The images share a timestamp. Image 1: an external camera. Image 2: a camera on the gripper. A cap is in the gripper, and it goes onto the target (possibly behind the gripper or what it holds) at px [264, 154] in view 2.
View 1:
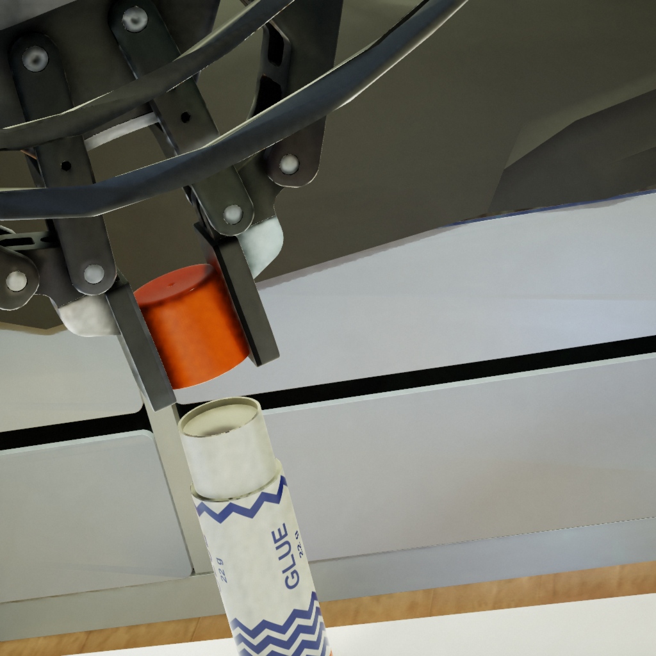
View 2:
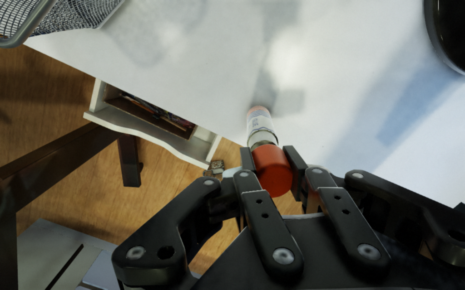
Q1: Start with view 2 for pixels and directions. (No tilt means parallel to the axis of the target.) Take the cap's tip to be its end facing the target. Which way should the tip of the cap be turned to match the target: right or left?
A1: Right

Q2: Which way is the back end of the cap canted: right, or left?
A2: It's canted right.

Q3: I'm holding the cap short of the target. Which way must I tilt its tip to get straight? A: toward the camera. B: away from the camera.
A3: B

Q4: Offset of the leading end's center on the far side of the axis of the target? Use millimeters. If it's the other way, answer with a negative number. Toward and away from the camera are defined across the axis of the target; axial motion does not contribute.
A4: -2.8

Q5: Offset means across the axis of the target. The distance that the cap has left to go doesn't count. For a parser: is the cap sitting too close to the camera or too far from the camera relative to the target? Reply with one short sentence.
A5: It is too close to the camera.

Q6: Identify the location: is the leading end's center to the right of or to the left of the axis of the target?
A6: Right

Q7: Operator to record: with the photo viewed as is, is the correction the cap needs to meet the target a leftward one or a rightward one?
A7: Leftward

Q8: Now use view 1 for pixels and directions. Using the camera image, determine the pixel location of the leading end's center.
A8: (204, 365)

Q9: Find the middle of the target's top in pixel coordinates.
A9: (219, 416)

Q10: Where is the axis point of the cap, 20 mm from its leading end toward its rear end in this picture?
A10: (177, 299)

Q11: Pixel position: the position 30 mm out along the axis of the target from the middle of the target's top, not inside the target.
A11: (191, 318)

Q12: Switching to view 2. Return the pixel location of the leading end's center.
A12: (266, 160)

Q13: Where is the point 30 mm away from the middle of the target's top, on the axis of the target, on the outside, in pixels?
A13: (267, 174)

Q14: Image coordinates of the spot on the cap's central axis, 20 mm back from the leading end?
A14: (272, 178)

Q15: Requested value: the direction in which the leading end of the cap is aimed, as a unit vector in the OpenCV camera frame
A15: [-0.05, -0.48, 0.87]

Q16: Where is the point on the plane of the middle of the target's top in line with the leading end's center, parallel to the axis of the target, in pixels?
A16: (264, 150)

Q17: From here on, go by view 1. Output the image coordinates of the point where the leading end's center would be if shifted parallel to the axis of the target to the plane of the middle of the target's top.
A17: (220, 420)
